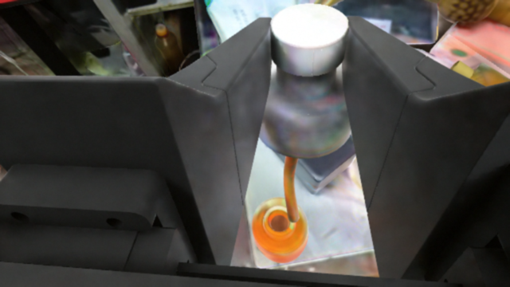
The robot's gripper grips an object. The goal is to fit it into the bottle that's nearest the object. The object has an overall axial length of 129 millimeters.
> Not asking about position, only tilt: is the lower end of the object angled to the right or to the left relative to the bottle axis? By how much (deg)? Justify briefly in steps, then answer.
Lower end at (293, 218)
50 mm back along its center line: (296, 172)
If it were straight, that would be at (295, 199)
The difference has a component of 1.8 px to the right
At about 2.16 px/mm, that's 1.8 / 2.16 = 0.8 mm
Its tail end leans asin(0.8 / 50) = 1° that way, so its lower end points to the left
So: left, 1 degree
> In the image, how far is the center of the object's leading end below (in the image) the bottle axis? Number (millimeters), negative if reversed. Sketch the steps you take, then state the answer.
Lower end at (293, 218), bottle at (279, 220)
Gap along the axis ≈ 25.3 mm
Pushed straight in, it lands at (292, 224)
Its miss has a component of 4.5 px toward the bottom of the picture
Scale that way ≈ 1.52 px/mm
Offset = 4.5 / 1.52 = 3.0 mm
So: 3.0
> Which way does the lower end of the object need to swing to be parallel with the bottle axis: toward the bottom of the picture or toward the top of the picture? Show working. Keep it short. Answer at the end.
Lower end at (293, 218)
50 mm back along its center line: (296, 172)
If it were straight, that would be at (295, 199)
The difference has a component of 28.1 px toward the top of the picture
At about 2.09 px/mm, that's 28.1 / 2.09 = 13.4 mm
Its tail end leans asin(13.4 / 50) = 16° that way, so its lower end points toward the bottom of the picture
So: up
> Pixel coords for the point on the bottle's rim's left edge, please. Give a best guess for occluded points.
(268, 220)
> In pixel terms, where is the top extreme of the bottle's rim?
(278, 209)
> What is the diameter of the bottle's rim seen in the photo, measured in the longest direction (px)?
22 px
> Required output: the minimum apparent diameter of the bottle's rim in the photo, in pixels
21 px
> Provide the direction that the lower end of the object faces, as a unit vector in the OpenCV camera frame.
[0.07, 0.61, 0.79]
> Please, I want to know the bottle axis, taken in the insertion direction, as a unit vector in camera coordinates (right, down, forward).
[0.09, 0.38, 0.92]
